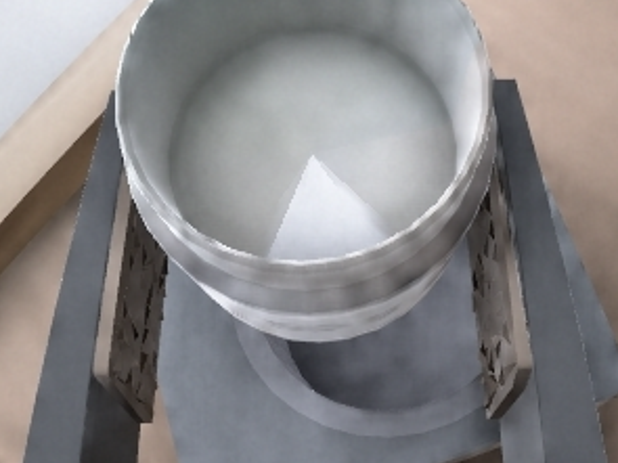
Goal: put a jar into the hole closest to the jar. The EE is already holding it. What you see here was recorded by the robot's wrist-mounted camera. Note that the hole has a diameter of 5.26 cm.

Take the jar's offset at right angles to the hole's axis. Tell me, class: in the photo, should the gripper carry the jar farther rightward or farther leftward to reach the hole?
It should carry it farther rightward.

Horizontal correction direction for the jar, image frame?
right

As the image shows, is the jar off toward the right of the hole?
No

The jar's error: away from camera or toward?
Away from the camera.

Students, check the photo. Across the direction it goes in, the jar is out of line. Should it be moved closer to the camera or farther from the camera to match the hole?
Closer

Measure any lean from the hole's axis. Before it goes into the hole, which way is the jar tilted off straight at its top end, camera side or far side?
Camera side

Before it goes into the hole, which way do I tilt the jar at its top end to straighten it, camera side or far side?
Far side

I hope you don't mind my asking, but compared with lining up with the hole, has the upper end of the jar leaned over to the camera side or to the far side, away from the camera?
Camera side

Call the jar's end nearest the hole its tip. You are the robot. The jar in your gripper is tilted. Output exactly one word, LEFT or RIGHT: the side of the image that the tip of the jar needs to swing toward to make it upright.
RIGHT

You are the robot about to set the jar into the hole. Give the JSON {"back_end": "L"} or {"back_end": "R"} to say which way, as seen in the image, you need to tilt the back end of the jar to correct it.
{"back_end": "L"}

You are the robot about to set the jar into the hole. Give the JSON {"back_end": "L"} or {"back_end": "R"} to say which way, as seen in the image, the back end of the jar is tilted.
{"back_end": "R"}
